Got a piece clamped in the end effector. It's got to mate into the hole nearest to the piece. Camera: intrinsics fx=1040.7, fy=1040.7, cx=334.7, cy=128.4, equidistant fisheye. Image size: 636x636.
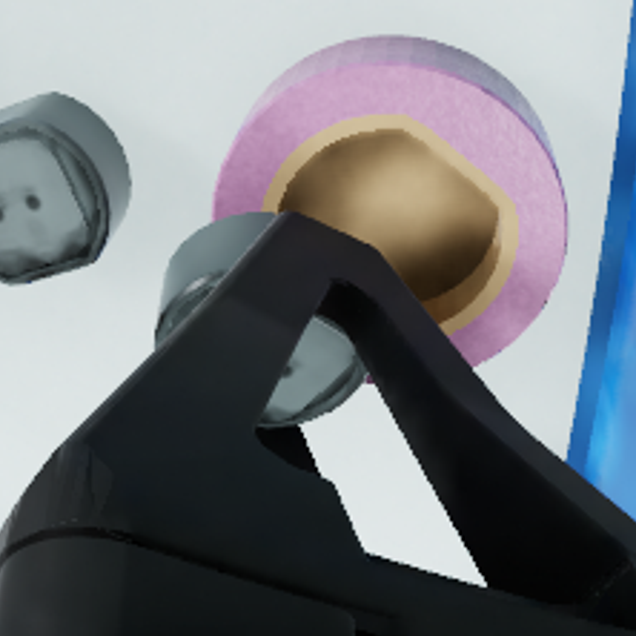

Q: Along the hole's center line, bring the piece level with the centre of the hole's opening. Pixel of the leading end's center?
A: x=270, y=277

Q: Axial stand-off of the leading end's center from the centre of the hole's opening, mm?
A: 4 mm

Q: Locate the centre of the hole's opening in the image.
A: x=388, y=237

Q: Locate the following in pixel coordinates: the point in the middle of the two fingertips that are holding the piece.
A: x=276, y=304

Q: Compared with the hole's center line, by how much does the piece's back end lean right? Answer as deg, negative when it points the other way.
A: +9

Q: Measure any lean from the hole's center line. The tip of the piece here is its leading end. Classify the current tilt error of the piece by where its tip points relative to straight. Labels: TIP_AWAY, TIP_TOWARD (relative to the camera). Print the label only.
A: TIP_TOWARD

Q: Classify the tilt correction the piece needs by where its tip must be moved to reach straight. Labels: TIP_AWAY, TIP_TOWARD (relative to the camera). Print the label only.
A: TIP_AWAY

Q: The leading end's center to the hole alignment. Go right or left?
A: Right

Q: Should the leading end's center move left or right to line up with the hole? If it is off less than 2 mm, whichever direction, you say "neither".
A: Right

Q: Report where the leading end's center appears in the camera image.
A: x=265, y=291

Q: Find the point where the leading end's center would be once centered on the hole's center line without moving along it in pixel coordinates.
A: x=386, y=250

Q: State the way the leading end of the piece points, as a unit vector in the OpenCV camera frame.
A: [-0.03, -0.50, 0.86]

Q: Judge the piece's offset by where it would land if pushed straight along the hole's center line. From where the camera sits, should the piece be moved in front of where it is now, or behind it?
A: in front

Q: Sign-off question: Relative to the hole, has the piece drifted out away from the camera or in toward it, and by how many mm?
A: Out away from the camera, 10 mm
